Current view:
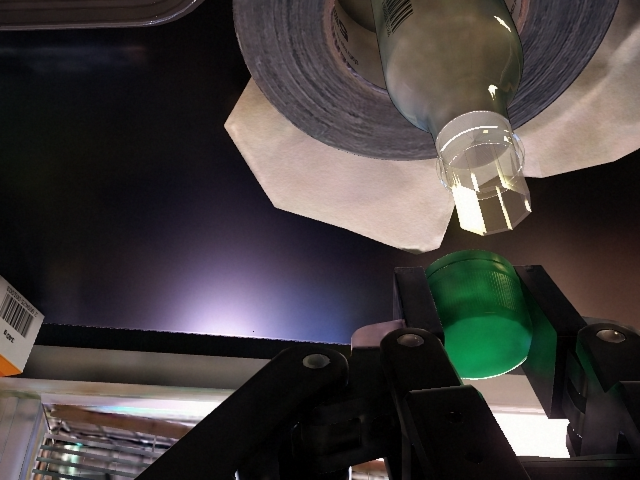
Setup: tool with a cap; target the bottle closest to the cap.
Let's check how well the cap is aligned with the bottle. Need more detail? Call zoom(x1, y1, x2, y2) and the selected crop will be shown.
zoom(280, 140, 540, 400)
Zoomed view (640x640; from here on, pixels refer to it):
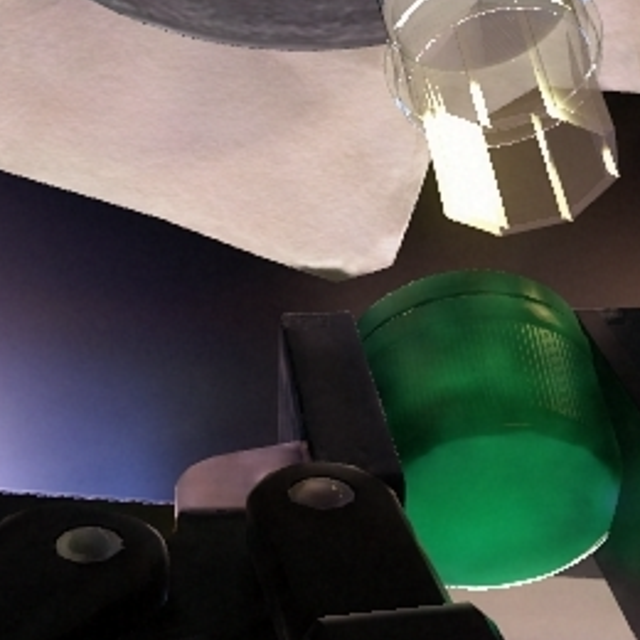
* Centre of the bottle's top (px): (527, 174)
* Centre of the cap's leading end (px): (460, 358)
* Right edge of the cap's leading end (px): (582, 330)
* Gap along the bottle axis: 22.3 mm
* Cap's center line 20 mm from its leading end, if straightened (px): (498, 524)
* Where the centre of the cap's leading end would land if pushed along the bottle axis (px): (424, 201)
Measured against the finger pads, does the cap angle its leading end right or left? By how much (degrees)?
0°
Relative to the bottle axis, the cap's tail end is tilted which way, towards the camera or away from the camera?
Towards
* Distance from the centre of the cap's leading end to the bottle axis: 11.8 mm
